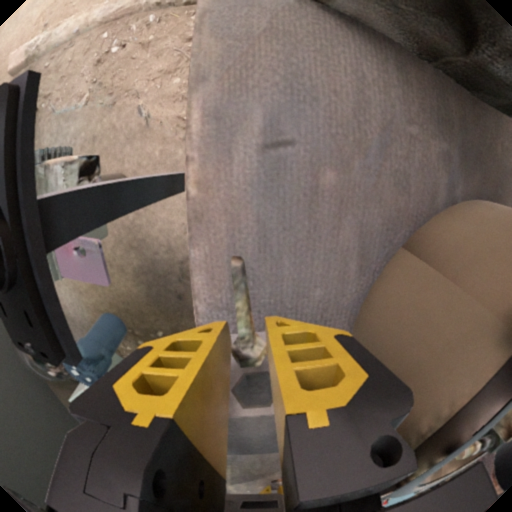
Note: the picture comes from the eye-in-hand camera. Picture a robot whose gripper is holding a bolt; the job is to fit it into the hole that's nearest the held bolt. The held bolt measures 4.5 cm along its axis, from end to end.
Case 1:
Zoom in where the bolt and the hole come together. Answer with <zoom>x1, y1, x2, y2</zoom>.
<zoom>120, 160, 380, 420</zoom>
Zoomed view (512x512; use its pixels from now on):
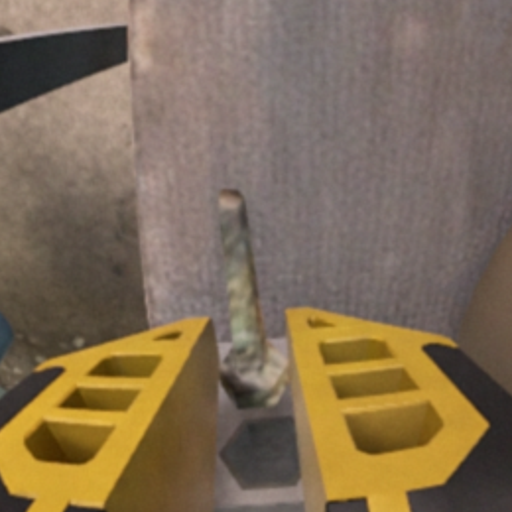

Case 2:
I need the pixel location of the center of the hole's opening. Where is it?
(267, 451)

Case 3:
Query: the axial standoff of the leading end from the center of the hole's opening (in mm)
15.8 mm

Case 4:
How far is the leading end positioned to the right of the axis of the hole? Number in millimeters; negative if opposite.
0.0

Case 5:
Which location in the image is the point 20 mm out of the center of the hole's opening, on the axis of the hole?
(257, 392)

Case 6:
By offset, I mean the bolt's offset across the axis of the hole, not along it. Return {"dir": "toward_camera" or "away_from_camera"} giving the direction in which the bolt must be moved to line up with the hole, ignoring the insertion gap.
{"dir": "toward_camera"}

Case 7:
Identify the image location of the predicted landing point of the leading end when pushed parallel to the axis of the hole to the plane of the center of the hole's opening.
(263, 428)

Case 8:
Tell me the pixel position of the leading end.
(255, 383)

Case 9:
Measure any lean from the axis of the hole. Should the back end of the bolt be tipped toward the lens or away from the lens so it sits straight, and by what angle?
Away from the lens, 6°
